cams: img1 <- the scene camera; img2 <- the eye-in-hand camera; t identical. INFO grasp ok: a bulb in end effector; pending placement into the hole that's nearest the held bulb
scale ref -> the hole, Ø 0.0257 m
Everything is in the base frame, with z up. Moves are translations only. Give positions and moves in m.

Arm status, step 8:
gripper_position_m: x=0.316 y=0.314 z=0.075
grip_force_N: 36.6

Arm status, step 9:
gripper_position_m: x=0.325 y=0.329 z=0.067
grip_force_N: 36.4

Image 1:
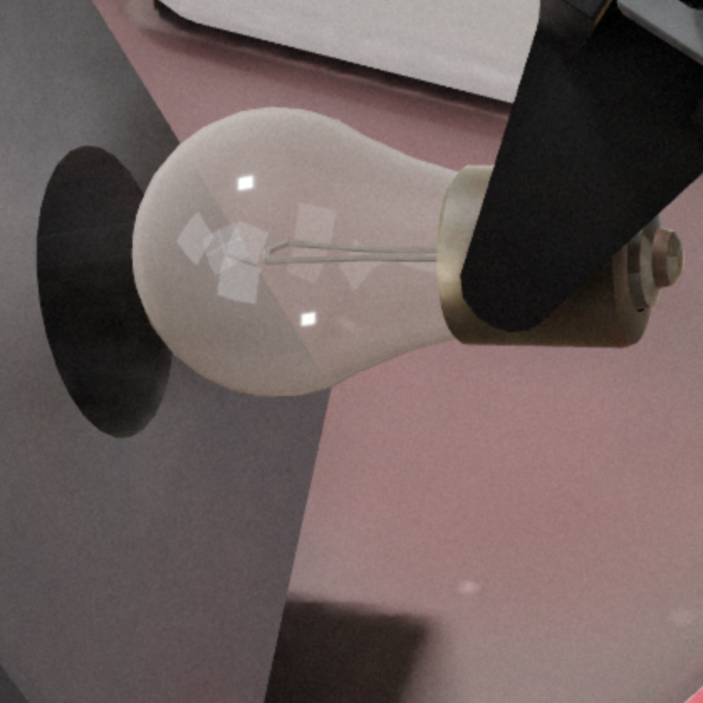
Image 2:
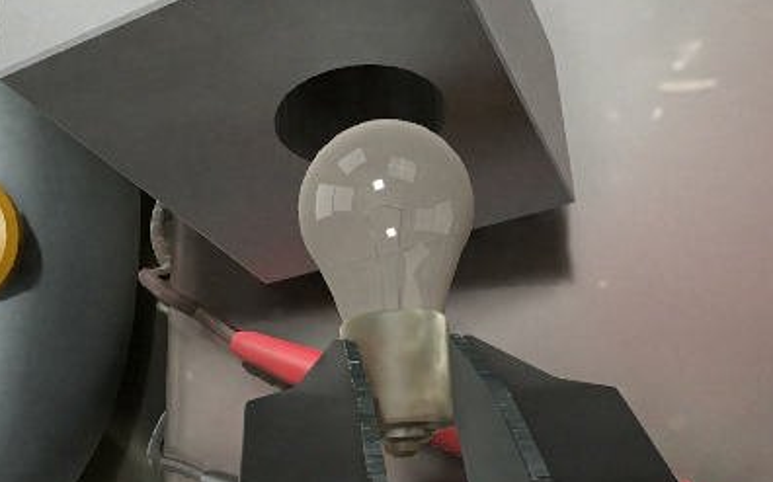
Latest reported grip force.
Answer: 36.4 N
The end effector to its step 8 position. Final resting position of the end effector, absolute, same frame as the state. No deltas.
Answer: x=0.316 y=0.314 z=0.075
